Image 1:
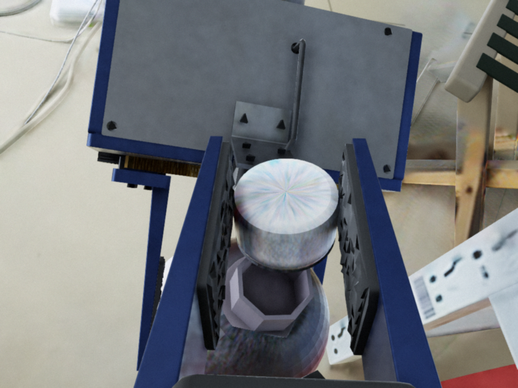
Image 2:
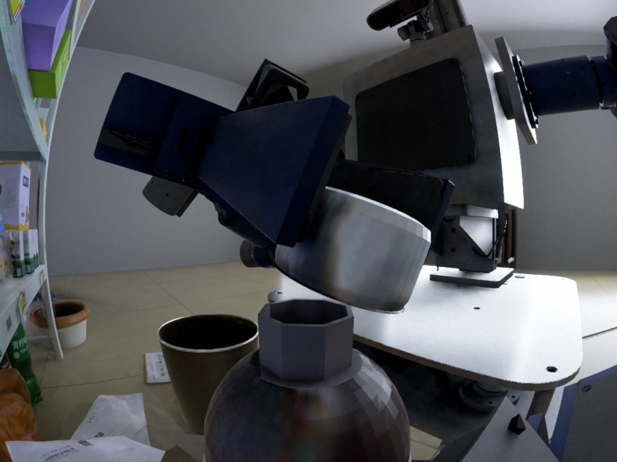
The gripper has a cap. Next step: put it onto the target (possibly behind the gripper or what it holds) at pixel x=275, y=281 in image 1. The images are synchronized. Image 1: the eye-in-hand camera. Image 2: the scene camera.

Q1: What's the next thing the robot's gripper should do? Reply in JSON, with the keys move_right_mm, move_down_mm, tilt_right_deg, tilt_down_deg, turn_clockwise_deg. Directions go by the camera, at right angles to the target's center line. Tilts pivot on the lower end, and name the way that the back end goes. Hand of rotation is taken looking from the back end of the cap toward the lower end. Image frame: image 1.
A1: {"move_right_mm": -0.8, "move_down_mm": 13.5, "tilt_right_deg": 15, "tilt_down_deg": 14, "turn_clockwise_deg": 0}
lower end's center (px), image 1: (285, 230)
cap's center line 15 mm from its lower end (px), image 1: (285, 199)
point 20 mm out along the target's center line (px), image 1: (293, 258)
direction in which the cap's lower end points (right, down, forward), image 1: [0.04, 0.69, 0.73]
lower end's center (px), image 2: (339, 283)
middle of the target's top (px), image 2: (306, 309)
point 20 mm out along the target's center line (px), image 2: (306, 236)
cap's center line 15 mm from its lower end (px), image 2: (362, 220)
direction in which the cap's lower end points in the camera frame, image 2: [-0.34, 0.94, 0.05]
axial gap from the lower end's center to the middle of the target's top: 10 mm
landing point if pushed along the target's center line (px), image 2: (338, 323)
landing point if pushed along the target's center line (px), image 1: (277, 243)
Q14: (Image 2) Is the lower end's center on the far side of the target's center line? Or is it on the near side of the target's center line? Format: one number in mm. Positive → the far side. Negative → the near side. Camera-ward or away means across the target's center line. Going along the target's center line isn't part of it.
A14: -11
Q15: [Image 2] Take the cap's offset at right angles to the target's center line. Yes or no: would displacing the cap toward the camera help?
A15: No
